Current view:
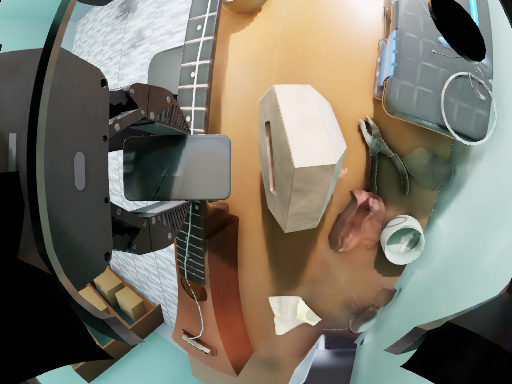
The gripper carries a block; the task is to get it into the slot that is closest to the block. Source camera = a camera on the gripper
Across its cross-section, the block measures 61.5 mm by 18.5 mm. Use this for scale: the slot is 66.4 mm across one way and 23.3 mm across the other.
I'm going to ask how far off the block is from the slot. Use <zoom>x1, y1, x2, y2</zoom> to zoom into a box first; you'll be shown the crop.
<zoom>100, 40, 320, 260</zoom>
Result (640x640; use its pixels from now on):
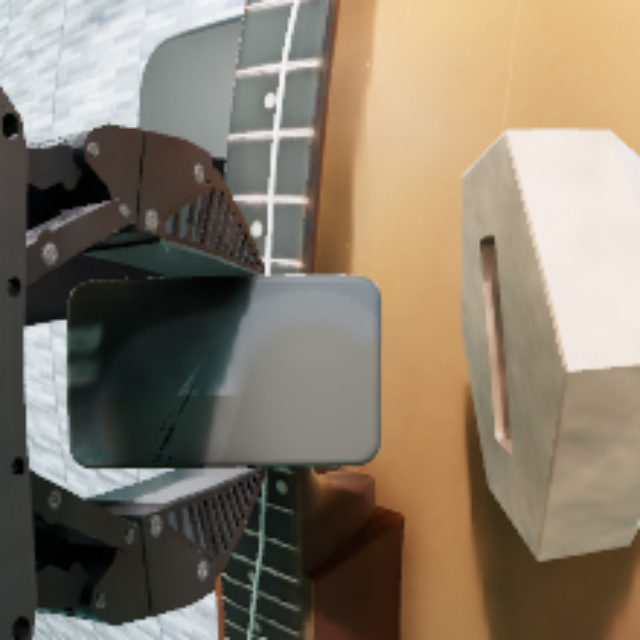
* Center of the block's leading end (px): (379,370)
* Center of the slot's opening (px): (495,343)
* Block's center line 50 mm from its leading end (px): (228,371)
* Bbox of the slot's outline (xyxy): [479, 232, 512, 456]
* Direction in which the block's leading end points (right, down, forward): [0.98, -0.01, 0.21]
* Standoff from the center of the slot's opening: 36 mm
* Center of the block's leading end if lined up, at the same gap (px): (379,356)
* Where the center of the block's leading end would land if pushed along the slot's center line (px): (485,358)
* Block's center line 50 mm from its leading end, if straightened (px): (231,389)
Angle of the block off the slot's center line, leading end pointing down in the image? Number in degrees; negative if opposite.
+7
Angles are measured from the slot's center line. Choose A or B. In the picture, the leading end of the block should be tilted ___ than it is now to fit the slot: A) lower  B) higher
B
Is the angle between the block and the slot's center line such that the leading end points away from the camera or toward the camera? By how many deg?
Away, 4°
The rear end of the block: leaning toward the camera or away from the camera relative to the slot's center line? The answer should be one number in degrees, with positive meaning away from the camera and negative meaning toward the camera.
-4
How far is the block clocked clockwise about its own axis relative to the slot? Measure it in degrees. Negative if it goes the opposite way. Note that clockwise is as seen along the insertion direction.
-7
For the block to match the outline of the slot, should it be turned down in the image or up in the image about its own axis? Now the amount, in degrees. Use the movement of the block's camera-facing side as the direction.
Down, 7°
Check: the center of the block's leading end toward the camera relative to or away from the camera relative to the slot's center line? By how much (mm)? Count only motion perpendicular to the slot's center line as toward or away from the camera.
Unclear from this view: probably between 14 mm away and 32 mm away. A closer look or another angle would help.
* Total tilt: 8°
